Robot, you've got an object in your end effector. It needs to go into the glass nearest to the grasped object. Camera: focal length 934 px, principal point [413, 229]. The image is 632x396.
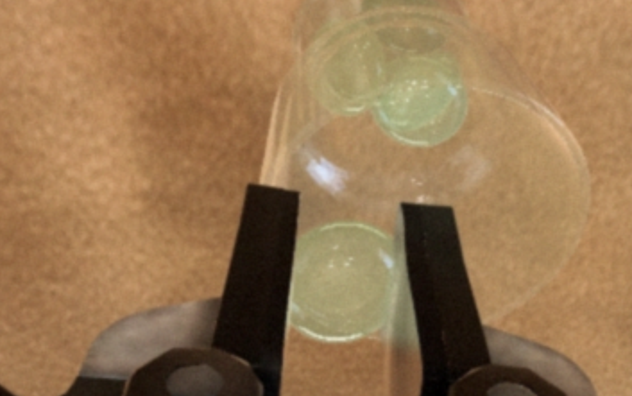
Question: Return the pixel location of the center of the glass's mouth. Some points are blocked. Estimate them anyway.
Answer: [425, 225]
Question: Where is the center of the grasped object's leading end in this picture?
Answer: [340, 269]
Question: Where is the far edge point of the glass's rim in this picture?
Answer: [440, 332]
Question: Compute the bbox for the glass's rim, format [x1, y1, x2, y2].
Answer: [265, 90, 580, 335]
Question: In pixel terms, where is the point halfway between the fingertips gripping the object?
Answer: [344, 255]
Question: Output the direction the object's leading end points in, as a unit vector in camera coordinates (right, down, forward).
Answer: [-0.12, -0.50, 0.86]
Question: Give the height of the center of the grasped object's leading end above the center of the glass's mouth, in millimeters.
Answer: 11.4 mm
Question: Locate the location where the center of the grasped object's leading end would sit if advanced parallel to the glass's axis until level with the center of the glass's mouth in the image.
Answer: [334, 216]
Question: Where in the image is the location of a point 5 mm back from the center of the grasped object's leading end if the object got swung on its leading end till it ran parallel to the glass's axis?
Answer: [343, 294]
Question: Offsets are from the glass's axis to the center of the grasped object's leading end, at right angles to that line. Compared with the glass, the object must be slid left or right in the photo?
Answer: Right
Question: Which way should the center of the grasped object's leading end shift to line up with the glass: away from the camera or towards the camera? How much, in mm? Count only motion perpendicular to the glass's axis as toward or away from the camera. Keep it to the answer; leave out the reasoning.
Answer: Away, 4.9 mm
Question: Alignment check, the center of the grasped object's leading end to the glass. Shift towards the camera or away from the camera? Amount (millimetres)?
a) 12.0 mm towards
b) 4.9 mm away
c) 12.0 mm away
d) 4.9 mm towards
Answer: b
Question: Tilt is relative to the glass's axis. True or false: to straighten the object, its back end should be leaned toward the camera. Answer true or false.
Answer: false
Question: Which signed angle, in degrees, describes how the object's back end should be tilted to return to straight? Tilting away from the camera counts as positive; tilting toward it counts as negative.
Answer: +10.8°
